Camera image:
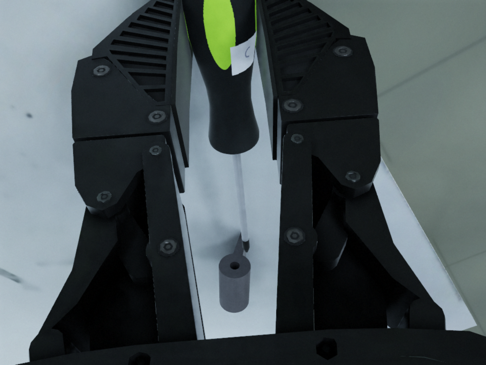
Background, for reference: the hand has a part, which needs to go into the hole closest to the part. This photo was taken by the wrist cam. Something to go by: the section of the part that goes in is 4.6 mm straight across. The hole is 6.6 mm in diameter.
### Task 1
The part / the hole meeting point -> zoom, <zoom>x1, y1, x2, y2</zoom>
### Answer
<zoom>210, 200, 310, 300</zoom>
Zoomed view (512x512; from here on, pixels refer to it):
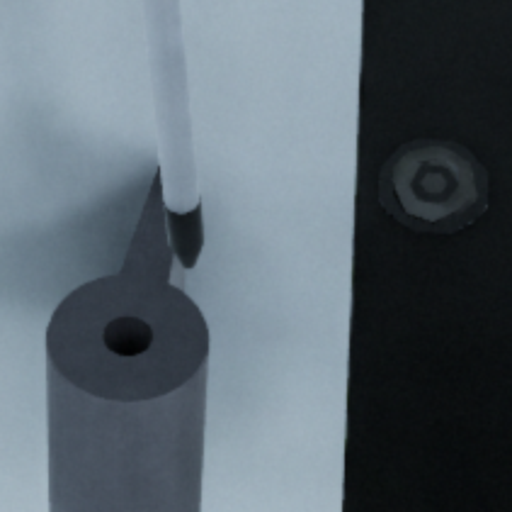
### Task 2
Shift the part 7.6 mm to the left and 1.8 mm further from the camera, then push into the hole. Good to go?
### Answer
Not yet. Tilt the part's tail end 5° to the right and 9° further from the camera, pivoting on its leading end. Then make that move, and slide it straight in.
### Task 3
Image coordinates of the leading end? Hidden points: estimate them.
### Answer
[188, 264]
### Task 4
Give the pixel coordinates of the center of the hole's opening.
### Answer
[127, 336]
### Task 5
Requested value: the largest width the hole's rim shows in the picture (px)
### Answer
50 px
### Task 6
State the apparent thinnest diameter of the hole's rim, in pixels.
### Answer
39 px
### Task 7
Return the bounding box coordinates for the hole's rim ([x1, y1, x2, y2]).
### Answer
[102, 316, 152, 355]
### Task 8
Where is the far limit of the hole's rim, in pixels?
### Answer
[128, 316]
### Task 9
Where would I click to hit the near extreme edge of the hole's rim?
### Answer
[126, 356]
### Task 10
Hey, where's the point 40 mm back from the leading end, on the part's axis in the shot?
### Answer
[168, 74]
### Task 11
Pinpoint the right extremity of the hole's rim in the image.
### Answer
[152, 336]
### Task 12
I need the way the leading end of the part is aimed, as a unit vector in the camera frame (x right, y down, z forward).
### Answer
[0.06, 0.65, 0.75]
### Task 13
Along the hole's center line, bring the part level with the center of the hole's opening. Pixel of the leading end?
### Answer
[185, 348]
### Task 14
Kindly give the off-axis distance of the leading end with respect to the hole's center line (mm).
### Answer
7.8 mm
